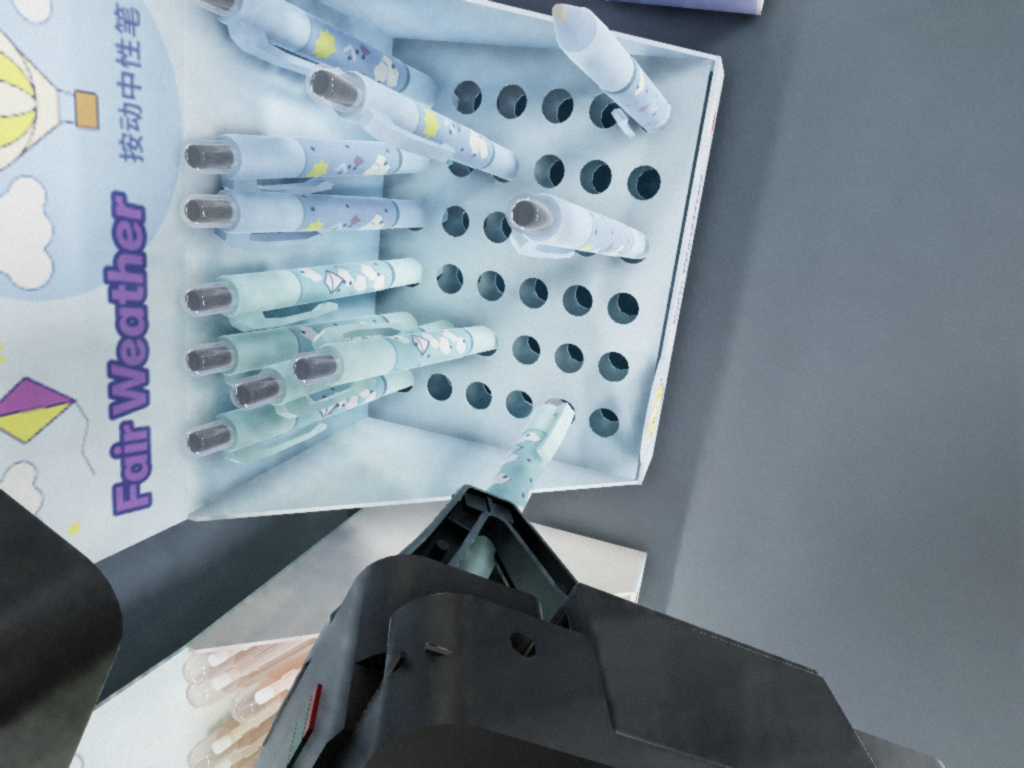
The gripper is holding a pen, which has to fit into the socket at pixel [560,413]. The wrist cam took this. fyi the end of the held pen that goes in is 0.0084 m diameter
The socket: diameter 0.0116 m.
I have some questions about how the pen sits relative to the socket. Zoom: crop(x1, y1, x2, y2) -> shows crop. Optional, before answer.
crop(500, 330, 620, 450)
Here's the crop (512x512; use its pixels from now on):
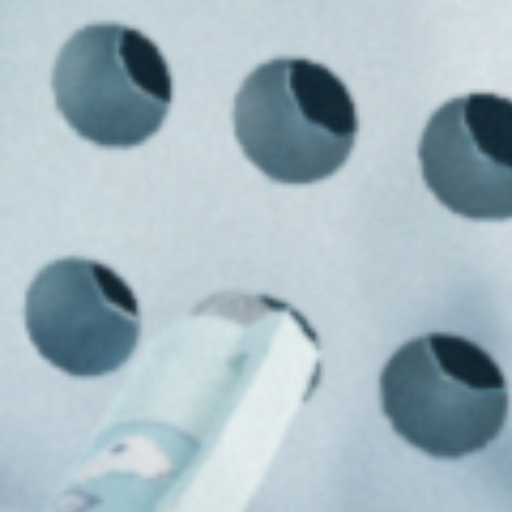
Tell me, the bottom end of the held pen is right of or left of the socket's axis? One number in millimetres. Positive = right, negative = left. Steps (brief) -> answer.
Leading end at (237, 332), socket at (258, 357)
Gap along the axis ≈ 21.9 mm
Pushed straight in, it lands at (300, 265)
Its miss has a component of 40.2 px right
Scale that way ≈ 10.85 px/mm
Offset = 40.2 / 10.85 = 3.7 mm
Answer: +3.7
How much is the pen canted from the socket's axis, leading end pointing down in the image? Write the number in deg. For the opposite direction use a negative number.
-2
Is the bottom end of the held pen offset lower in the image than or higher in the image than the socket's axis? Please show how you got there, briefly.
Leading end at (237, 332), socket at (258, 357)
Gap along the axis ≈ 21.9 mm
Pushed straight in, it lands at (300, 265)
Its miss has a component of 96.1 px up in the image
Scale that way ≈ 10.66 px/mm
Offset = 96.1 / 10.66 = 9.0 mm
Answer: higher
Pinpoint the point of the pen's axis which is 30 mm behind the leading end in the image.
(166, 461)
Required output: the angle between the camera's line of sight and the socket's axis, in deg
22°
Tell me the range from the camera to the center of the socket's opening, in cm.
27.4 cm
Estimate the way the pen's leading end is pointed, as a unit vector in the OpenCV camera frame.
[0.23, -0.28, 0.93]
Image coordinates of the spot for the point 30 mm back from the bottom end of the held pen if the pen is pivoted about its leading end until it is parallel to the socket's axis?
(132, 445)
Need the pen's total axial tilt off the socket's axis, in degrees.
5°
